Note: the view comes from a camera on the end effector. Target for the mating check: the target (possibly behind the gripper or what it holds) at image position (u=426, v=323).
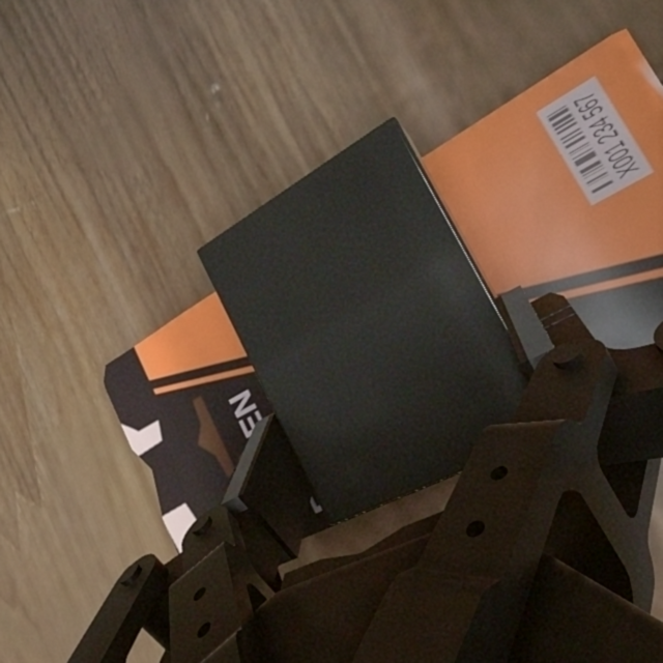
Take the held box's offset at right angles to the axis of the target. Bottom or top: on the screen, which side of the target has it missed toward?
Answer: bottom
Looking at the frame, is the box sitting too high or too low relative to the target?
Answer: Too low
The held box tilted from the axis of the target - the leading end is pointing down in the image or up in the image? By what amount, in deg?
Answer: 1° up
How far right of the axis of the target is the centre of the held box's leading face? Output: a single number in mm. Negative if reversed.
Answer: -12
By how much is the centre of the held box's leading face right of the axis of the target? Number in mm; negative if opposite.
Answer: -12
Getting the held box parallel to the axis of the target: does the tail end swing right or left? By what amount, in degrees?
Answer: 1° left
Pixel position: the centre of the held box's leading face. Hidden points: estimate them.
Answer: (378, 326)
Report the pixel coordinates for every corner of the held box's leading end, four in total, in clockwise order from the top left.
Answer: (227, 254), (408, 134), (562, 413), (350, 503)
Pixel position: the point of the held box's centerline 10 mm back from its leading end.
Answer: (369, 328)
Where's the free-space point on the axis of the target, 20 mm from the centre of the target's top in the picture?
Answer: (413, 325)
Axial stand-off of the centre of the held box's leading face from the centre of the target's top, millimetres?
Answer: Can't tell exactly when looking along the axis: probably 7 to 25 mm. A look from the side would settle it.
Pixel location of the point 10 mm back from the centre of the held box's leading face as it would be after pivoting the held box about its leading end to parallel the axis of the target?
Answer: (368, 327)
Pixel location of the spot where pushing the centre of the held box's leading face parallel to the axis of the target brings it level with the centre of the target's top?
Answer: (389, 324)
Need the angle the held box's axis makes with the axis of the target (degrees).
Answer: 1
